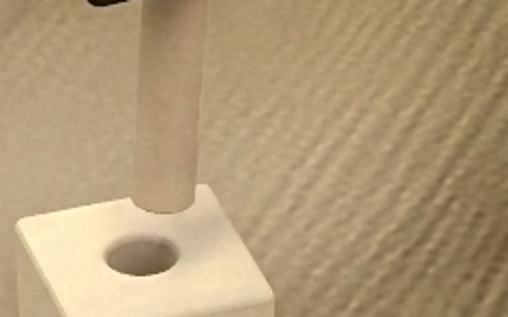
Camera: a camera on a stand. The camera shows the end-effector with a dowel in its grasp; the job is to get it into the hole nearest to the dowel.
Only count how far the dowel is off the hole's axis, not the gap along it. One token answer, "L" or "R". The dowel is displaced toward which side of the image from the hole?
R

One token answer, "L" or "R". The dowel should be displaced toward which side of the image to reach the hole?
L

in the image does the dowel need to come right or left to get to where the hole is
left

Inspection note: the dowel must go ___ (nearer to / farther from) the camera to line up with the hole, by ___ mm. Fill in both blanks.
Farther from, 1.8 mm

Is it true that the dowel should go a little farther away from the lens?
Yes

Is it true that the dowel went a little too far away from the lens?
No

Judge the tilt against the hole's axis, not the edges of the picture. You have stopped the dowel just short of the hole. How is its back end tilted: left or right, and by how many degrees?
Right, 4°

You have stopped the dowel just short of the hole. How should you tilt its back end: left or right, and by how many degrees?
Left, 4°

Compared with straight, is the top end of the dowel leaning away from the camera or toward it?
Away
